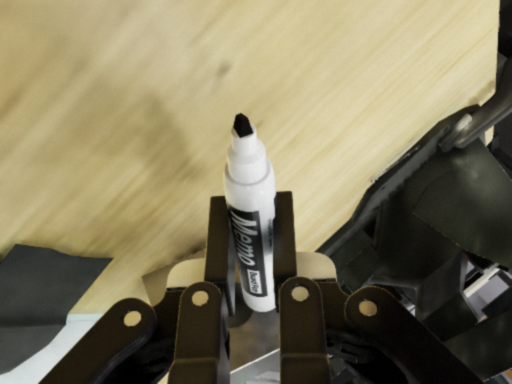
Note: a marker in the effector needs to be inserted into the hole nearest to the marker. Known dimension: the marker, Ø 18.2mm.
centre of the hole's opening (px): (230, 304)
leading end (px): (262, 293)
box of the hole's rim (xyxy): [207, 282, 254, 327]
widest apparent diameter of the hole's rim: 48 px
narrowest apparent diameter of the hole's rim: 45 px
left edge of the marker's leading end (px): (243, 297)
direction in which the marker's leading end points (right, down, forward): [0.06, 0.59, 0.80]
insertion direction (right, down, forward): [0.05, 0.52, 0.85]
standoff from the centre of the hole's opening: 7.8 mm
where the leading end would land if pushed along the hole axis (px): (263, 299)
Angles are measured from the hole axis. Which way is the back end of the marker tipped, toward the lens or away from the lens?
Away from the lens
